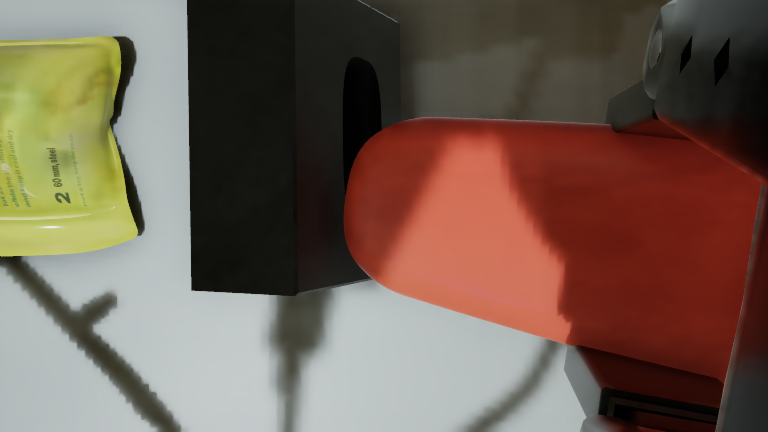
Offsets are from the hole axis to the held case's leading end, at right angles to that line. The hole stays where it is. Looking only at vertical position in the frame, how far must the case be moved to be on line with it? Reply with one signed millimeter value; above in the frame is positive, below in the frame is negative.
+11.8 mm
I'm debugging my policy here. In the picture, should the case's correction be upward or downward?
Upward
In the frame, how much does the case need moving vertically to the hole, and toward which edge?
11.8 mm, toward the top edge
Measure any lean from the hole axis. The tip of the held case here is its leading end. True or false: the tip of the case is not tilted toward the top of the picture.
False
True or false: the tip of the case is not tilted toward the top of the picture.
False
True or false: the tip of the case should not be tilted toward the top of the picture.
True
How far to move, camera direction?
13.0 mm away from the camera.
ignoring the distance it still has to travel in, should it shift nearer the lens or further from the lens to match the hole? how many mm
further from the lens, 13.0 mm
